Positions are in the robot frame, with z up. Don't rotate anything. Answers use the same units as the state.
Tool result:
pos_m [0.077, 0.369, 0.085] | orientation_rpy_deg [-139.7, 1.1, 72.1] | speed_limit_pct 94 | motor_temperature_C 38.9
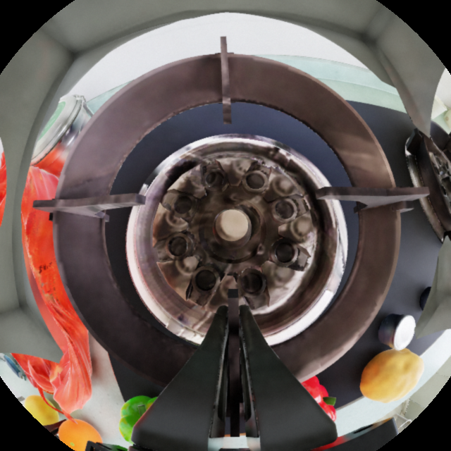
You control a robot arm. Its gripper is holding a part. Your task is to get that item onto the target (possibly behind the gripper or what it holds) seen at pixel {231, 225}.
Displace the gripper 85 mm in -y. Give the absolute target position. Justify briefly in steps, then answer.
Now at [0.077, 0.369, 0.085]
Move by [0.000, -0.085, 0.000]
x: 0.077 + 0.000 = 0.077
y: 0.369 - 0.085 = 0.284
z: 0.085 + 0.000 = 0.085
Final answer: [0.077, 0.284, 0.085]
